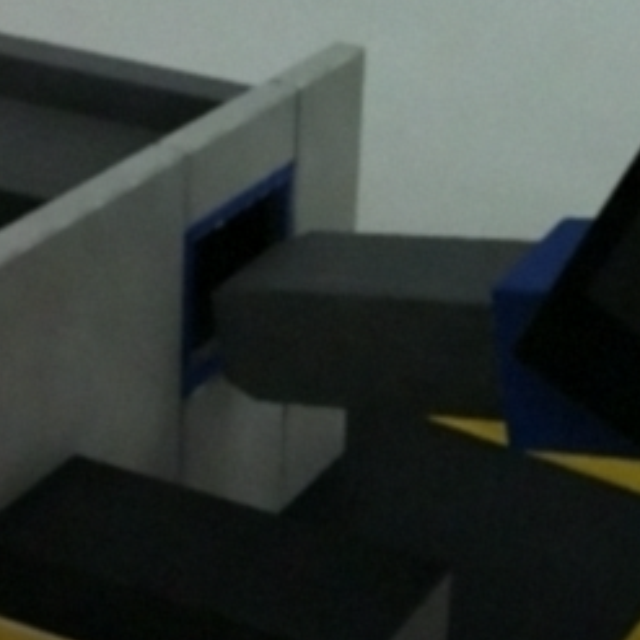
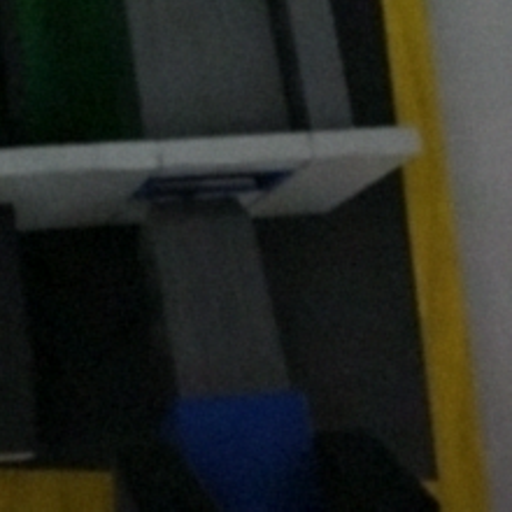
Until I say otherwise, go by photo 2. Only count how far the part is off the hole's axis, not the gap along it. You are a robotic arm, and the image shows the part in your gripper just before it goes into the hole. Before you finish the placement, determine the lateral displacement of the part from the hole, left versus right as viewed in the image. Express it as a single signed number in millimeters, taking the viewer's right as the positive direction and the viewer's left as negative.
-3.1 mm

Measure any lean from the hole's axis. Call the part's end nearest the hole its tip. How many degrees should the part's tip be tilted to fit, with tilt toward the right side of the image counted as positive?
2°

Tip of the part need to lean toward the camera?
Yes

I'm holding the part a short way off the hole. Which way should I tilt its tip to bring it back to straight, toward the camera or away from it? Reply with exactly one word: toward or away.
toward
